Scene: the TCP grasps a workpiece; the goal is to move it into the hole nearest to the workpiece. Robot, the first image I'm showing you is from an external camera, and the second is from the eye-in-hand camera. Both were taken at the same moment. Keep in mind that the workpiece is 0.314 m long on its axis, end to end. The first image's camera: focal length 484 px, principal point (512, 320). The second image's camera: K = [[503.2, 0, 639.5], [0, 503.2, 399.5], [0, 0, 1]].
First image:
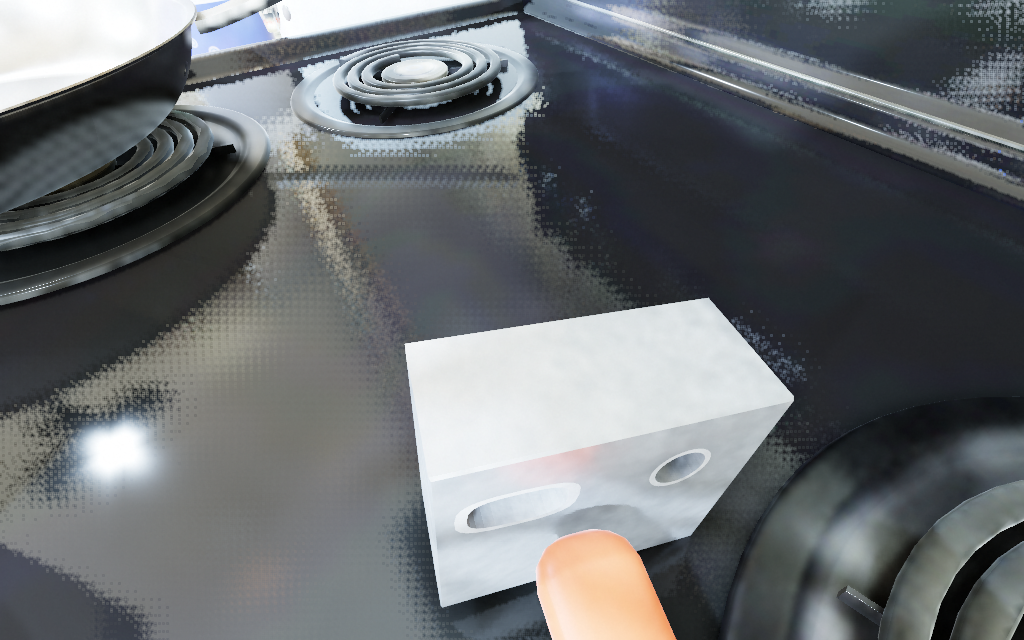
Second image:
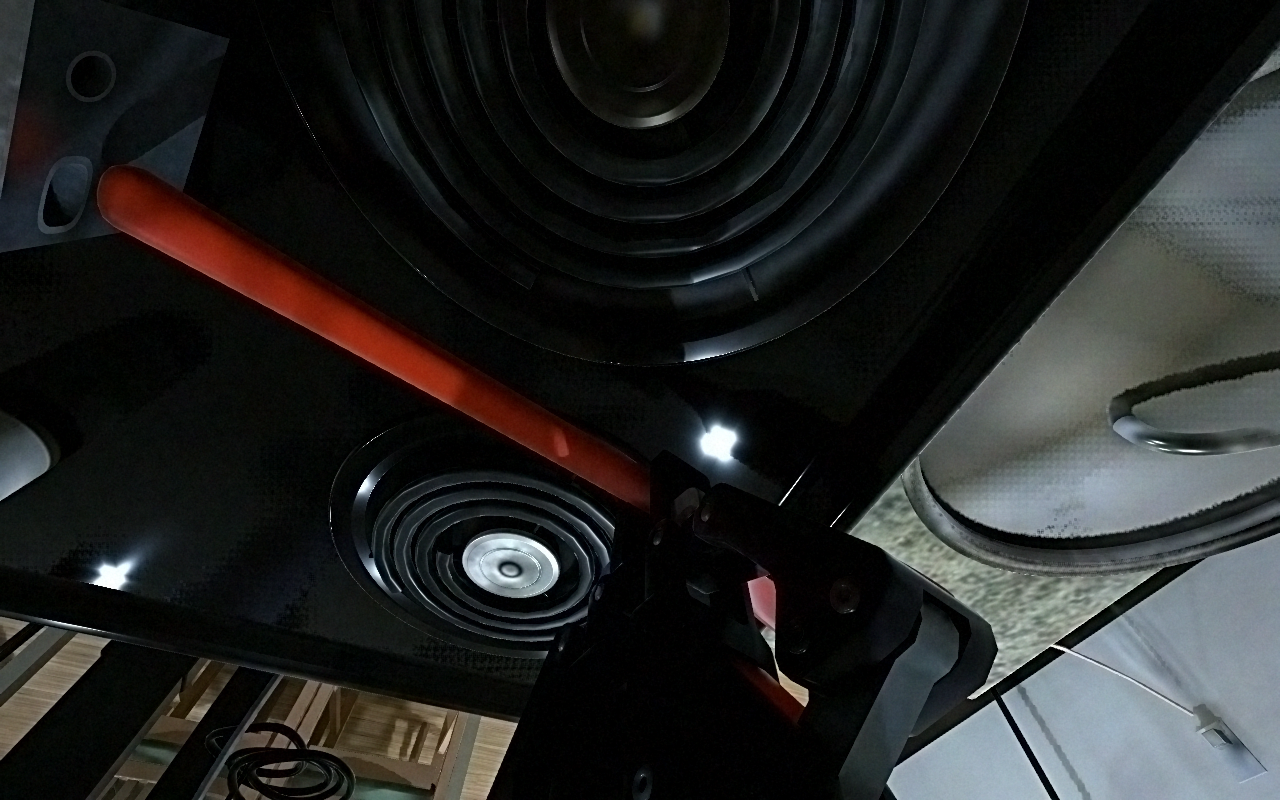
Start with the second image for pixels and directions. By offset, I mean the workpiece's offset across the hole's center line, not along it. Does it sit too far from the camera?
No.

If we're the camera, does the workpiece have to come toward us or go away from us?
away from us

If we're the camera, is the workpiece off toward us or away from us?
toward us

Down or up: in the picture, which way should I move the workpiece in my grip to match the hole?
down

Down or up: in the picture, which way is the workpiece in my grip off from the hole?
up
